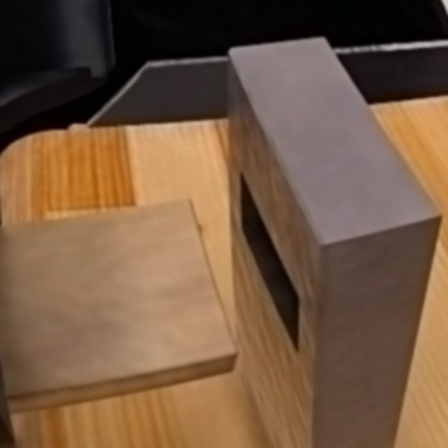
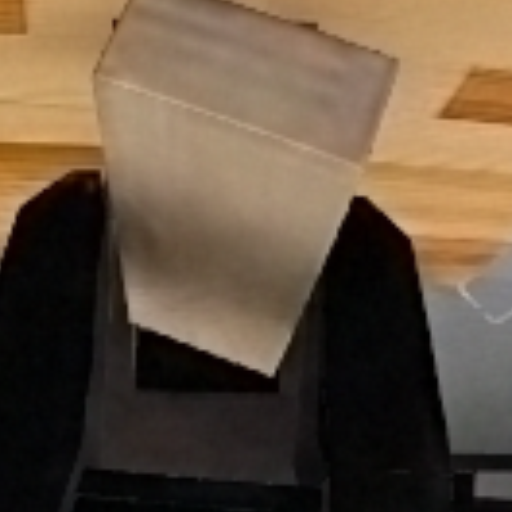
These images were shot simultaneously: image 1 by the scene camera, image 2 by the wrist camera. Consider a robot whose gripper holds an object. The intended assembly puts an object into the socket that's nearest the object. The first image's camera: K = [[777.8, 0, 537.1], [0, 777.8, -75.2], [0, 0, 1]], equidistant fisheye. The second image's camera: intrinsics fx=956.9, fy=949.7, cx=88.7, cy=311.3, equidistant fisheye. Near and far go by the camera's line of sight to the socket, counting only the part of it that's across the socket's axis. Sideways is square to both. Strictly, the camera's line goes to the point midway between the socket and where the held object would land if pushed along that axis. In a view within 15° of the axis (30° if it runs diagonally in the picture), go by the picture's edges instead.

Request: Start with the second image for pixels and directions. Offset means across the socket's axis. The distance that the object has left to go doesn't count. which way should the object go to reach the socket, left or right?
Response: left
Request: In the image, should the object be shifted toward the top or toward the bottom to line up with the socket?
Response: Toward the bottom
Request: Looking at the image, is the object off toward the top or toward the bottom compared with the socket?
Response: It's off toward the top of the image.
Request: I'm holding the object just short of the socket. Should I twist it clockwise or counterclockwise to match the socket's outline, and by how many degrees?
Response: Counterclockwise, 21 degrees.
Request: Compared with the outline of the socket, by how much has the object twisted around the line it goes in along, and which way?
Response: Clockwise, 21°.
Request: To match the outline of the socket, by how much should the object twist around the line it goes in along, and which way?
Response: Anticlockwise, 21°.
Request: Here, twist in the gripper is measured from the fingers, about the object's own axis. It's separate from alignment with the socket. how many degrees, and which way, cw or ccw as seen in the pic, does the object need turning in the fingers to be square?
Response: 17° ccw
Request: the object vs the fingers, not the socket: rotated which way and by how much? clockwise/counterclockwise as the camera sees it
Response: clockwise, 17°
